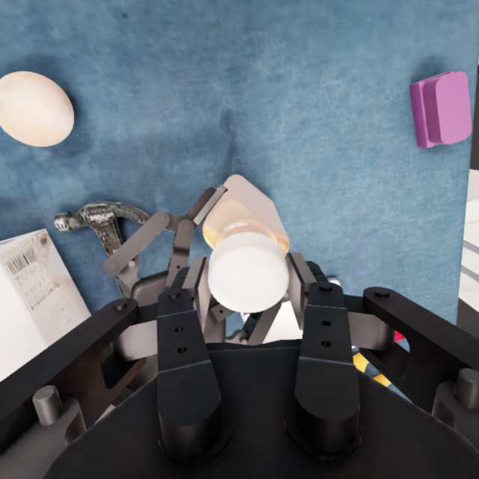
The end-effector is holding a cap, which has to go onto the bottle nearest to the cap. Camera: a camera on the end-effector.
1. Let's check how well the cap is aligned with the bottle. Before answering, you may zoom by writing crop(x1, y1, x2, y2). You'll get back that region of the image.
crop(170, 180, 320, 330)
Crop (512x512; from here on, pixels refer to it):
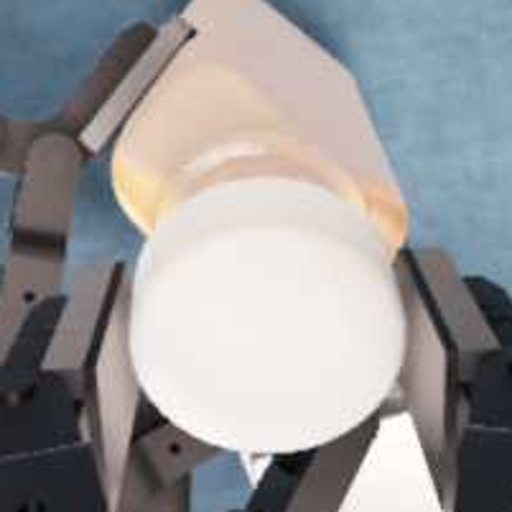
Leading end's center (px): x=265, y=290
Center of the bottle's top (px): x=262, y=262
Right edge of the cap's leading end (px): x=396, y=285
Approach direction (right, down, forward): [0.01, -0.33, 0.94]
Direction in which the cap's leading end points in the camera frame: [-0.01, -0.50, 0.87]
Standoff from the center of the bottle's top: 24 mm
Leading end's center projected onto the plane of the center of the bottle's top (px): x=262, y=234
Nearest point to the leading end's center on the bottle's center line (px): x=265, y=321
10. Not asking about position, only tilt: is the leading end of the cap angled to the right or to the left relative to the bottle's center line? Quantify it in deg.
0°
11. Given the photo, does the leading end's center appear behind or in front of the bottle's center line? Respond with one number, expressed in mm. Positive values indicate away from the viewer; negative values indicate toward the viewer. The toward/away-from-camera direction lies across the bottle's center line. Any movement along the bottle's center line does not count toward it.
-5
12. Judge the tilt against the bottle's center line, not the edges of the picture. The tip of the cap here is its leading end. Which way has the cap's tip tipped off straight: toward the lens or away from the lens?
Toward the lens, by 10°.
